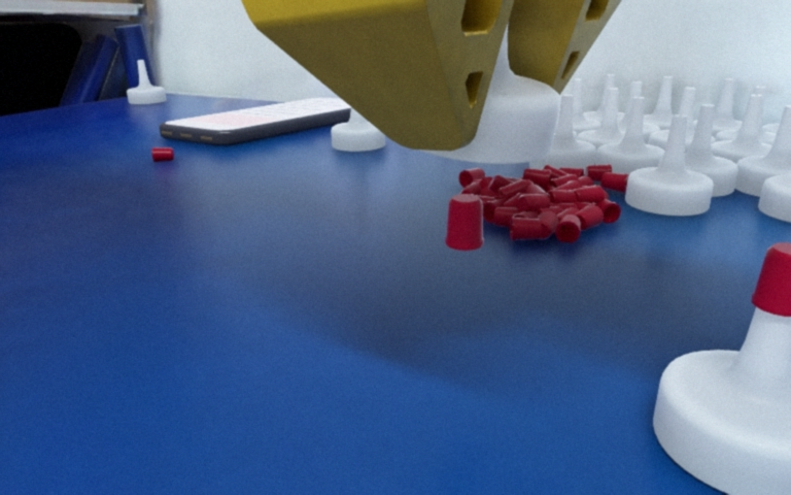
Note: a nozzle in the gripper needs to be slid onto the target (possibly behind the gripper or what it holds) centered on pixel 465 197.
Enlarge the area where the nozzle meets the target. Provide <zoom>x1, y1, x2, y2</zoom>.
<zoom>350, 60, 580, 290</zoom>
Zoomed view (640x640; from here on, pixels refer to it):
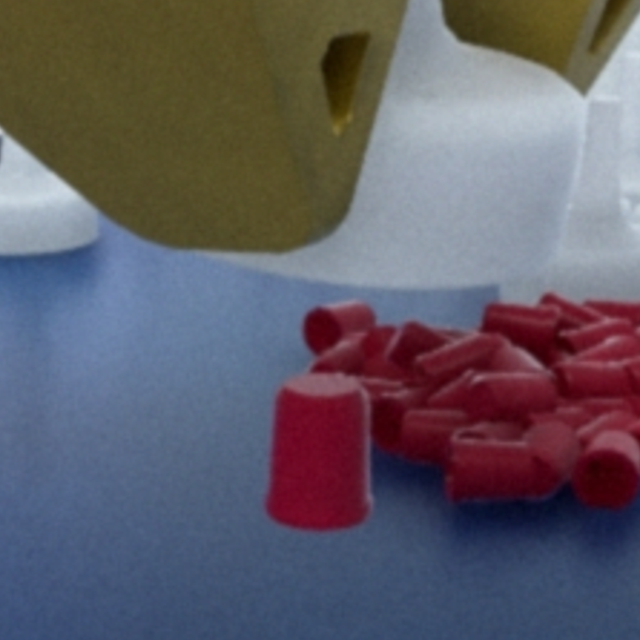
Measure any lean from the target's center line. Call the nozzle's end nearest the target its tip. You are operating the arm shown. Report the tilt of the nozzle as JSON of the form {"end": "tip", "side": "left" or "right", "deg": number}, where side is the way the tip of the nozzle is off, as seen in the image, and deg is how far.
{"end": "tip", "side": "left", "deg": 6}
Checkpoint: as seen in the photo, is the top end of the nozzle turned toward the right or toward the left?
right
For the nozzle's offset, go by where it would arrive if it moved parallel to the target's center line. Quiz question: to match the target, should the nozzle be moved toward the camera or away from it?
Toward it
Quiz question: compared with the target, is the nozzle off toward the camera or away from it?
Away from it
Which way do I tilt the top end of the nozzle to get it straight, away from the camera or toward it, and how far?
Away from the camera, 4 degrees
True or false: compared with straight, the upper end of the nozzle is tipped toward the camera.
True
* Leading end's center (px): [342, 218]
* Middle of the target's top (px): [321, 384]
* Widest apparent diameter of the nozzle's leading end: 433 px
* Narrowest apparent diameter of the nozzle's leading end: 119 px
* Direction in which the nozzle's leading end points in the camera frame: [-0.08, 0.89, 0.45]
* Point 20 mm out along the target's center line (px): [328, 119]
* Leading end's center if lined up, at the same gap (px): [326, 221]
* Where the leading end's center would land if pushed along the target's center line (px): [336, 380]
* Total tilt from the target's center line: 7 degrees
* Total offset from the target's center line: 2 mm
